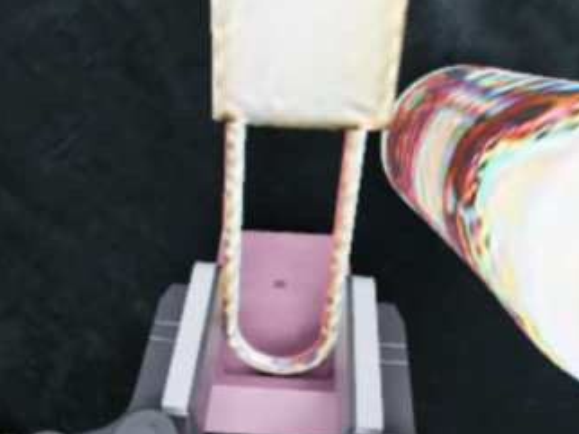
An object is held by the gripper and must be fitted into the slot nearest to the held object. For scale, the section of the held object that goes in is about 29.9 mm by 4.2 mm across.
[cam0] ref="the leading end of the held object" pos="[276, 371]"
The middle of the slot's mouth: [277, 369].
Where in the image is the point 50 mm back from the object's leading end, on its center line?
[284, 203]
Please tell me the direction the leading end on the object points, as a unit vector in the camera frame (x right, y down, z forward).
[-0.02, 0.90, 0.43]
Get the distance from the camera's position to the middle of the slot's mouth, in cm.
16.3 cm
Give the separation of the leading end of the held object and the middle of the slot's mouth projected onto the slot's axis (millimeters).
5.0 mm
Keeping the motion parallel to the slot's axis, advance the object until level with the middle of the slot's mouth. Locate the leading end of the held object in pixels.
[276, 383]
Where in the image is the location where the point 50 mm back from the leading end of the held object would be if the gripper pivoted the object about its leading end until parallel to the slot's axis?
[287, 213]
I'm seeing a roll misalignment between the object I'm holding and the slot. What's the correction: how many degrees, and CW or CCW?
3.9° CCW
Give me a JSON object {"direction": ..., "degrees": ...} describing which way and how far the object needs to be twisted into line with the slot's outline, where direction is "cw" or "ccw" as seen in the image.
{"direction": "ccw", "degrees": 3.9}
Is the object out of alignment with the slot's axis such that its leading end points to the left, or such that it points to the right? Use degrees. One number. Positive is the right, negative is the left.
0.9
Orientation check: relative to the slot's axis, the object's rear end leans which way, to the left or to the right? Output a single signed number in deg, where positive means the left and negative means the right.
0.9
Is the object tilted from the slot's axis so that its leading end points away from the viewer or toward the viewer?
toward
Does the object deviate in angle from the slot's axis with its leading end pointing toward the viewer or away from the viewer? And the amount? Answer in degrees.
toward, 5.4°
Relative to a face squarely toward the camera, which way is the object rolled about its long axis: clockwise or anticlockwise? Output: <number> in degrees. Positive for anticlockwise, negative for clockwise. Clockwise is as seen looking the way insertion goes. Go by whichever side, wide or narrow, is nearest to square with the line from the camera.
-3.0
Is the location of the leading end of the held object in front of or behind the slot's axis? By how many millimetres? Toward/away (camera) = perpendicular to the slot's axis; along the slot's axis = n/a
in front, 4.9 mm
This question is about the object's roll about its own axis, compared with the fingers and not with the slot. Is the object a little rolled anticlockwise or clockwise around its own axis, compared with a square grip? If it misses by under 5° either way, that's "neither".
neither
